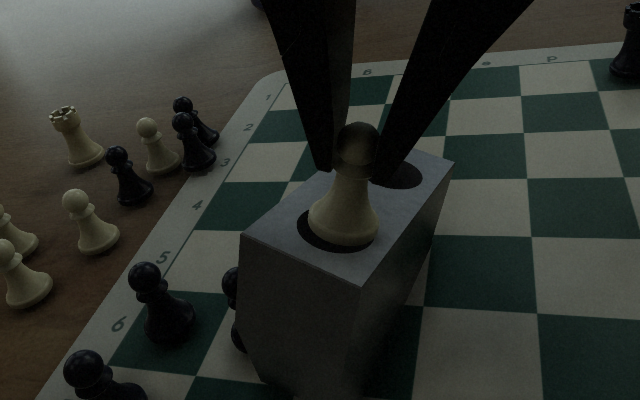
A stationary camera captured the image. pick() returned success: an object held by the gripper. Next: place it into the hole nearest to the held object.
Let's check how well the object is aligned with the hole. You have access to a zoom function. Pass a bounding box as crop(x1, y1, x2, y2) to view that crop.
crop(290, 90, 480, 280)
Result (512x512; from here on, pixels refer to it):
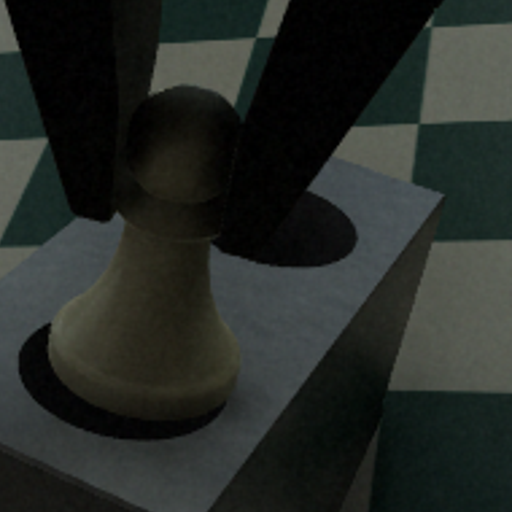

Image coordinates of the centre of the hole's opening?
(123, 372)

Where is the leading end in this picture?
(141, 366)

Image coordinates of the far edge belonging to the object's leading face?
(150, 315)

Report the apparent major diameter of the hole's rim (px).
213 px

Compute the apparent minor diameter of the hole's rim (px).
124 px

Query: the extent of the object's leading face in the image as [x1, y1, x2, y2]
[47, 312, 235, 426]

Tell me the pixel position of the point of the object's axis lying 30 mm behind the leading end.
(191, 113)

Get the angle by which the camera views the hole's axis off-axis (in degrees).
54 degrees

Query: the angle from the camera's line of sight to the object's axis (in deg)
55 degrees

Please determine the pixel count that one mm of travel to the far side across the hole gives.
5.5

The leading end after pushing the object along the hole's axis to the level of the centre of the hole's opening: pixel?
(141, 367)

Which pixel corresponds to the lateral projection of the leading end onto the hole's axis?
(123, 371)

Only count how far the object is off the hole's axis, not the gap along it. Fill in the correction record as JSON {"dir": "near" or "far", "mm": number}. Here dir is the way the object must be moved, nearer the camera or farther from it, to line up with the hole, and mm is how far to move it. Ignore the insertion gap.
{"dir": "near", "mm": 1.6}

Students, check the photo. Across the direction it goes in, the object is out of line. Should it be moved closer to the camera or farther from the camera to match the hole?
Closer

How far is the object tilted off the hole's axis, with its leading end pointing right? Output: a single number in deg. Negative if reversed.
0
